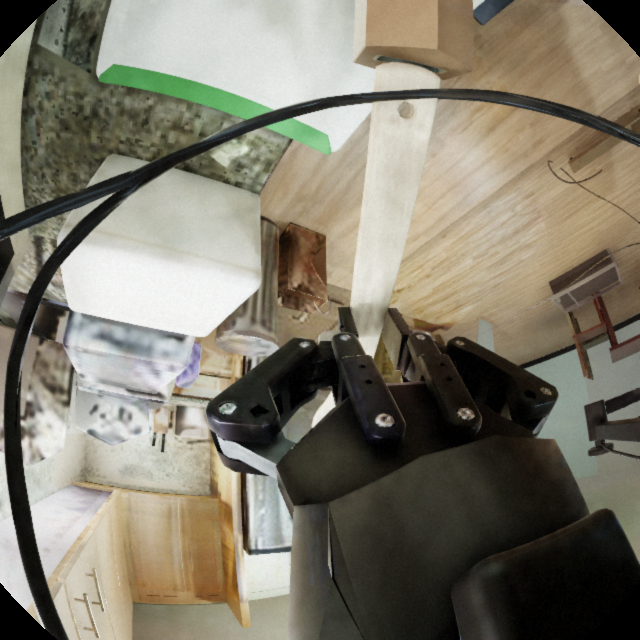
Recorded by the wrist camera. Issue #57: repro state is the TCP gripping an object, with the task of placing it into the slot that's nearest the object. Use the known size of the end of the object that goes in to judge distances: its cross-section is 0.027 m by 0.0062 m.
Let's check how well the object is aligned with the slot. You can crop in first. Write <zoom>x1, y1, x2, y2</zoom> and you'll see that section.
<zoom>300, 10, 580, 290</zoom>
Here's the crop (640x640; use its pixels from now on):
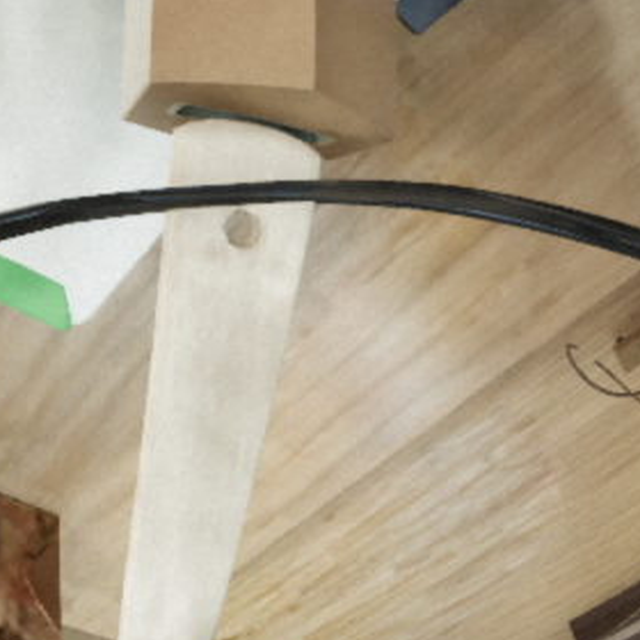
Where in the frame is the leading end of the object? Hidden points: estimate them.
(252, 124)
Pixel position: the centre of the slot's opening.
(253, 123)
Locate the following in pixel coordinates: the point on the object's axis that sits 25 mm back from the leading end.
(237, 248)
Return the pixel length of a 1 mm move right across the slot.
5.5
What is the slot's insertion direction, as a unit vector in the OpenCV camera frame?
[0.04, -0.82, -0.57]
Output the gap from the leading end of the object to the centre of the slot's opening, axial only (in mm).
2
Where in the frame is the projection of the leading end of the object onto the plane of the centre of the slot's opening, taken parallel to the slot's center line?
(252, 114)
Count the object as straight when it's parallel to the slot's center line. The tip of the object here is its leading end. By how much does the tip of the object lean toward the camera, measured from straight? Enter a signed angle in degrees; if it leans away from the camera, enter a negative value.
7.1°
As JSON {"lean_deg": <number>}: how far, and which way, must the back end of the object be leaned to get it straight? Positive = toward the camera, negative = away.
{"lean_deg": 7.1}
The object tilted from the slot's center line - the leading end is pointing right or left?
right
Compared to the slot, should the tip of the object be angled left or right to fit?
Left.
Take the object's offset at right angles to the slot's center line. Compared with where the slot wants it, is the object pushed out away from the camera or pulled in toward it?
Pulled in
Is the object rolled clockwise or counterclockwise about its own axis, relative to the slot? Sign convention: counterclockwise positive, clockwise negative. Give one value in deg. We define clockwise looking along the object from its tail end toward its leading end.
-0.4
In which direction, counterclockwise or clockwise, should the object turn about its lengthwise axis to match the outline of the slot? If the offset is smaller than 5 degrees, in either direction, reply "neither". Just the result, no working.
neither
